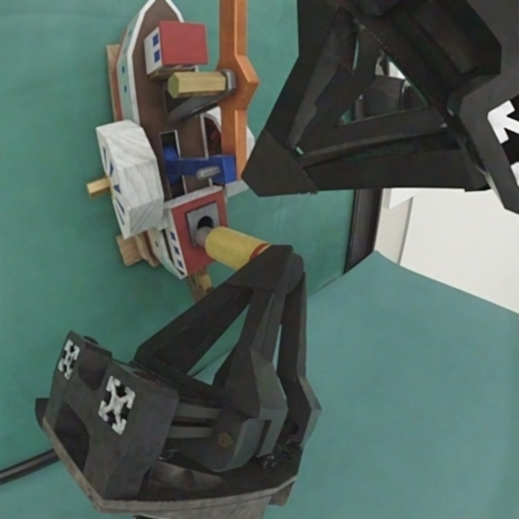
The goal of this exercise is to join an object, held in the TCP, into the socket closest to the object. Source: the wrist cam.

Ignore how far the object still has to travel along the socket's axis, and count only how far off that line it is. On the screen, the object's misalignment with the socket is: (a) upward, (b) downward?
(b) downward
